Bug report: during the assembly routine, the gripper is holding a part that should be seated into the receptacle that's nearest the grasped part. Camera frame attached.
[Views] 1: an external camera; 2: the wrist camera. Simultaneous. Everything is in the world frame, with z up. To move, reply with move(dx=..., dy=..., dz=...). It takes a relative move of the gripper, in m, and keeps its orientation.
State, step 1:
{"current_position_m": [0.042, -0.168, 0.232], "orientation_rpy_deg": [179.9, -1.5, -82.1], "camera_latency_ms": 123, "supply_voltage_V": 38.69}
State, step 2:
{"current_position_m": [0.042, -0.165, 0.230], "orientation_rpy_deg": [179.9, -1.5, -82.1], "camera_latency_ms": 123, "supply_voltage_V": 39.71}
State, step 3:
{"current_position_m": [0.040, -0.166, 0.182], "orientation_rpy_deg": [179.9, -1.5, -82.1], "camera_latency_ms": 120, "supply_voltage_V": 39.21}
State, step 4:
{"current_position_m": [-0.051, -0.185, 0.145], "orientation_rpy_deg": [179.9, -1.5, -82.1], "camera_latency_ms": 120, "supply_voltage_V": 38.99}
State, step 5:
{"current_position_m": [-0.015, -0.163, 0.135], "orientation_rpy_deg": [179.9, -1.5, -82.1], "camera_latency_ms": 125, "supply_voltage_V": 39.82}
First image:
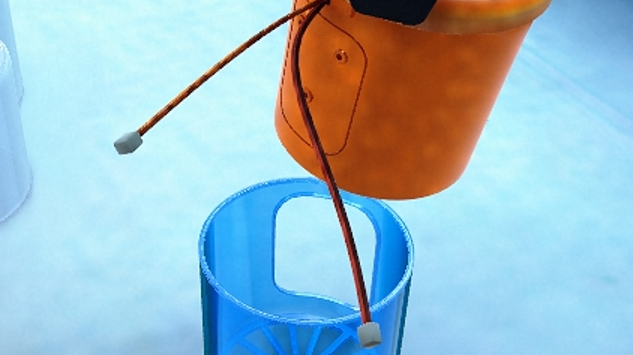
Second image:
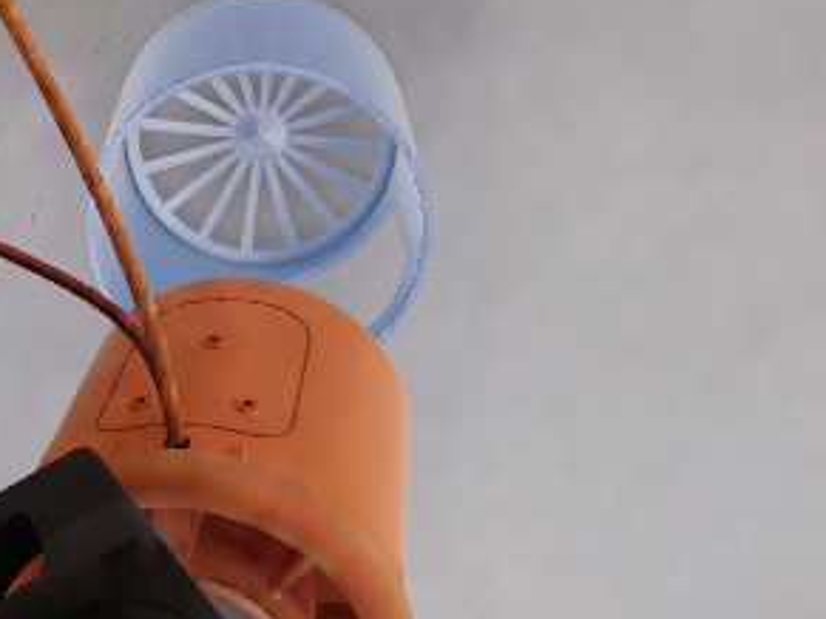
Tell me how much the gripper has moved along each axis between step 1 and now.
[-0.057, 0.005, -0.097]
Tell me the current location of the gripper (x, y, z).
[-0.015, -0.163, 0.135]
